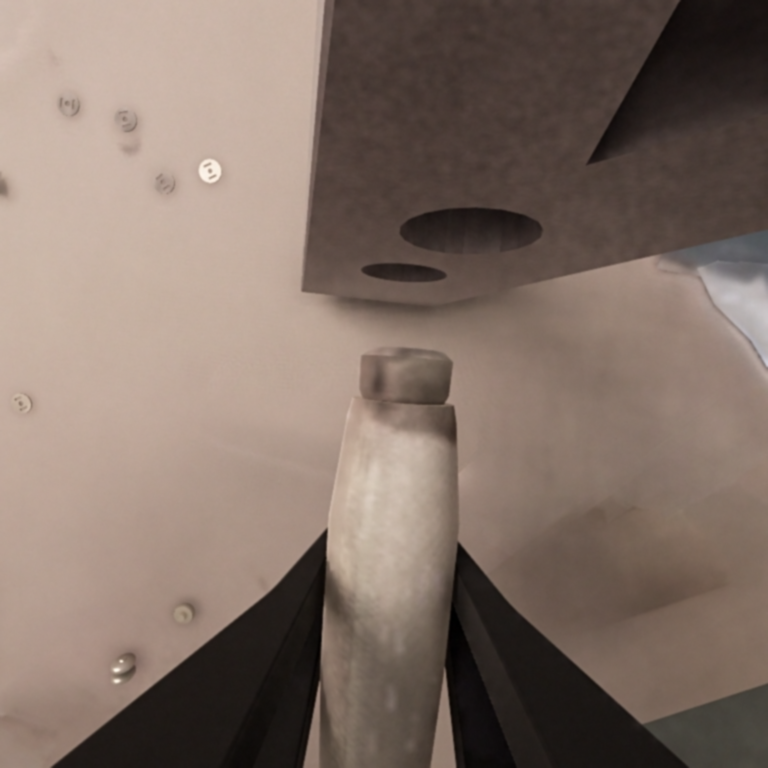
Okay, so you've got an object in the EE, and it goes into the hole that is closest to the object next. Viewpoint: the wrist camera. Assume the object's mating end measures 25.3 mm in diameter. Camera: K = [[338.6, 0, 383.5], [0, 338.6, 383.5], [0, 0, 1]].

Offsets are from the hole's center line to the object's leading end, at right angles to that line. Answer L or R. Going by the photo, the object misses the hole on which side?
L
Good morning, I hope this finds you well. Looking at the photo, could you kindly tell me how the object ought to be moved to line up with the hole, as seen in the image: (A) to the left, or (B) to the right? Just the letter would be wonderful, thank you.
B
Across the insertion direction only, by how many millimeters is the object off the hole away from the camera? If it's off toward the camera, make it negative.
+5.3 mm
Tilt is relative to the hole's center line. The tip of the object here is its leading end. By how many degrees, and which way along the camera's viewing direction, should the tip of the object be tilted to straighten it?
6° toward the camera
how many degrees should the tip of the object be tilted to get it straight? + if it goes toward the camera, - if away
+6°
